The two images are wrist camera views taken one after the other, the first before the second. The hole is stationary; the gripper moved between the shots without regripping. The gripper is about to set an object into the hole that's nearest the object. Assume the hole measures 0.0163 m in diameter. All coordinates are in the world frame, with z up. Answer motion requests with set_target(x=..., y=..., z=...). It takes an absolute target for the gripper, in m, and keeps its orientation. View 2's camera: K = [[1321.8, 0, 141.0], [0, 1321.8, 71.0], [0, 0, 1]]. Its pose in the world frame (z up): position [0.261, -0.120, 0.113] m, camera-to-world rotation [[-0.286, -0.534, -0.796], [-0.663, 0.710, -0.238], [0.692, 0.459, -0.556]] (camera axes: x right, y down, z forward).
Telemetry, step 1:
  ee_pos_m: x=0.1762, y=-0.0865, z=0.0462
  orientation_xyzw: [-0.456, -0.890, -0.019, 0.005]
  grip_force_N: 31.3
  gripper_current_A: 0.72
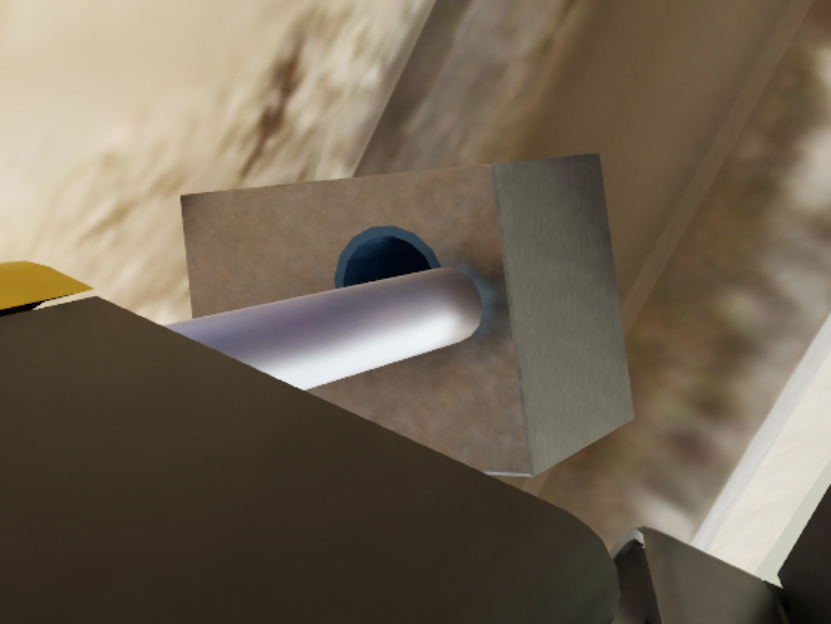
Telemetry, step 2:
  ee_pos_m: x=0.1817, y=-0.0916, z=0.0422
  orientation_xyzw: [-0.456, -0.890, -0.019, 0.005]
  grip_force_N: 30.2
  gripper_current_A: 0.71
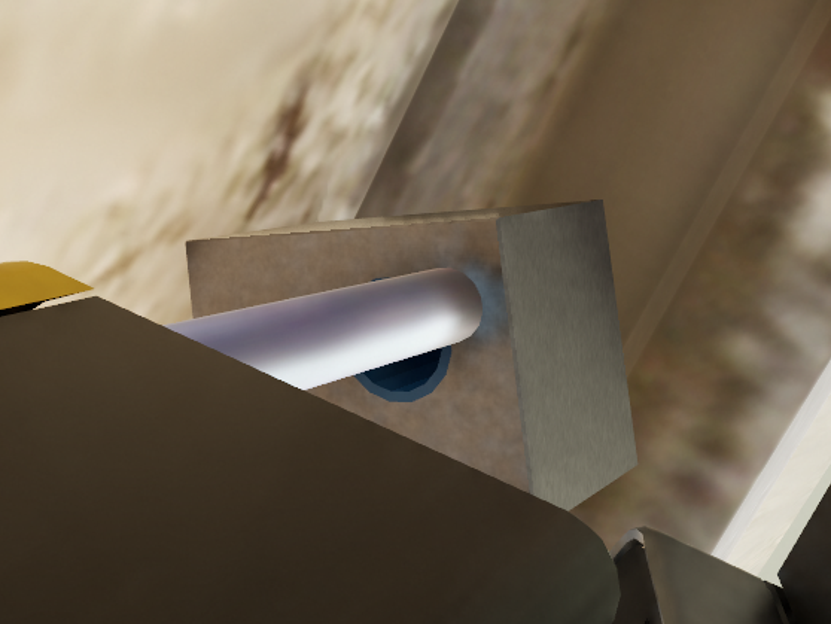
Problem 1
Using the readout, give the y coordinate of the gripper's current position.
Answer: -0.0916 m
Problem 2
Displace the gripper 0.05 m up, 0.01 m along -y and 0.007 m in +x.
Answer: set_target(x=0.1887, y=-0.1016, z=0.0922)
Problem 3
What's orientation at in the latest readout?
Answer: [-0.456, -0.890, -0.019, 0.005]
